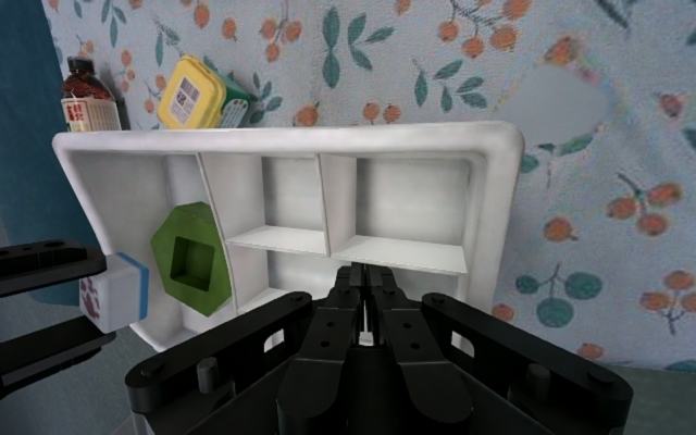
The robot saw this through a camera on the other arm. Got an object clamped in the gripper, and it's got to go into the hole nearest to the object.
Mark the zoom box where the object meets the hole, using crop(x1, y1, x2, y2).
crop(60, 180, 250, 370)
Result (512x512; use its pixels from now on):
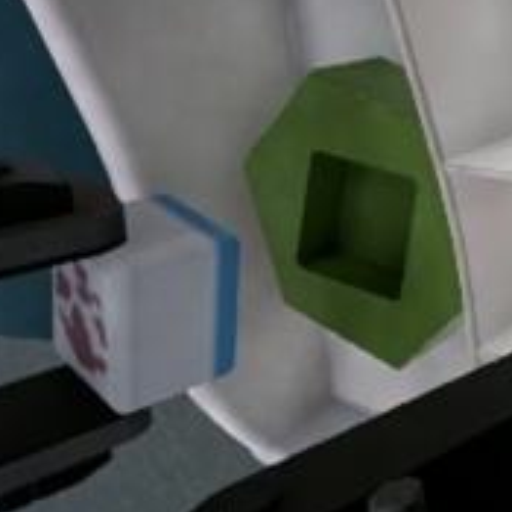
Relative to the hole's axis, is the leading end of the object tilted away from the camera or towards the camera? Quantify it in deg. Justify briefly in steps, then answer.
Leading end at (203, 278)
10 mm back along its center line: (142, 297)
If it were straight, that would be at (148, 301)
The difference has a component of 5.5 px away from the camera
At about 3.15 px/mm, that's 5.5 / 3.15 = 1.7 mm
Its rear end leans asin(1.7 / 10) = 10° that way, so its leading end points towards the camera
Answer: 10° towards
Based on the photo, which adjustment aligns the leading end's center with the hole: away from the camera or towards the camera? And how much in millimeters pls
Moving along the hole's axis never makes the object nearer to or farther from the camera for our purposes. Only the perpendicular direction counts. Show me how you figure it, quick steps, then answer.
Leading end at (203, 278), hole at (353, 225)
Gap along the axis ≈ 32.3 mm
Pushed straight in, it lands at (343, 222)
Its miss has a component of 8.2 px away from the camera
Scale that way ≈ 2.97 px/mm
Offset = 8.2 / 2.97 = 2.8 mm
Answer: 2.8 mm towards
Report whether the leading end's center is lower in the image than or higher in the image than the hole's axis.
Higher
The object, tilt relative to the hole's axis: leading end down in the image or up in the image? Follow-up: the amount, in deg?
7° down
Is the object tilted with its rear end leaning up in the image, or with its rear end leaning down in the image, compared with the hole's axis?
Up
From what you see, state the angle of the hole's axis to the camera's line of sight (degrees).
53
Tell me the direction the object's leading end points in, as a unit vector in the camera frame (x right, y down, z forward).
[0.53, -0.15, 0.83]
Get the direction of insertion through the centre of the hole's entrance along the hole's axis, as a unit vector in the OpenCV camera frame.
[0.35, -0.20, 0.92]
